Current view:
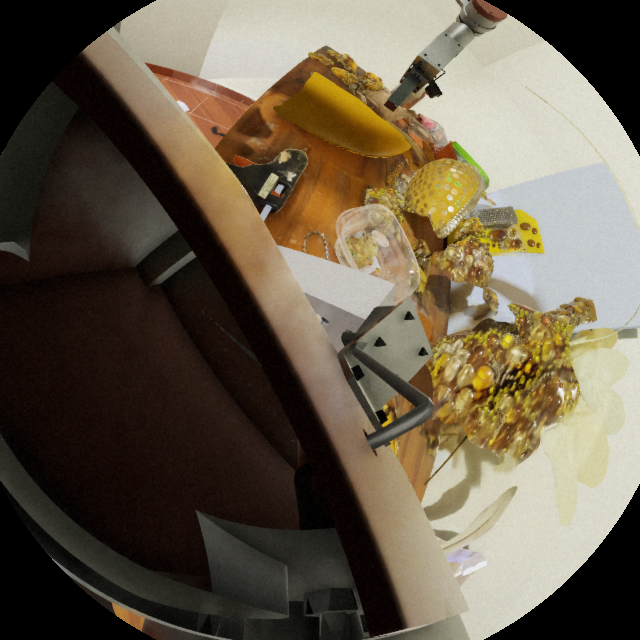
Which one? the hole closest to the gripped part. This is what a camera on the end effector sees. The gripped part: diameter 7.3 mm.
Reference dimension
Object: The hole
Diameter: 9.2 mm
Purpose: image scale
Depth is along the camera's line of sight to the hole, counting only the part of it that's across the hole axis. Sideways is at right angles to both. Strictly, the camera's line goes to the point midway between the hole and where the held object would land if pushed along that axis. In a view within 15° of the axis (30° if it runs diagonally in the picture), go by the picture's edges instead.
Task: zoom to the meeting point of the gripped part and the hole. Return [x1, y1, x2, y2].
[260, 280, 360, 380]
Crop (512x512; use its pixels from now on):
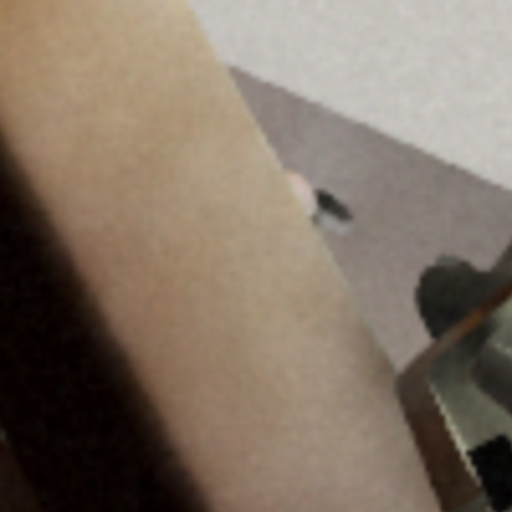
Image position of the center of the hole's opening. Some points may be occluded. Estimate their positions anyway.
(331, 213)
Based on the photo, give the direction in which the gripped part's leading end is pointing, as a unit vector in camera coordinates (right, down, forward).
[0.71, -0.53, 0.46]
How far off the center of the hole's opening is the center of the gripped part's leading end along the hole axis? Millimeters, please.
1.3 mm
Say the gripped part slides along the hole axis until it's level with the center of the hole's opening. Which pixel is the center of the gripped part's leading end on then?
(306, 184)
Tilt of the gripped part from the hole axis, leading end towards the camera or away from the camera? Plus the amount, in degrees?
Unclear from this view: probably between 13° towards and 15° away. A closer look or another angle would help.
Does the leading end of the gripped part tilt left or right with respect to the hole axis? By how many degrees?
Hard to tell from this view: somewhere between 9° left and 19° right. A closer look or another angle would help.
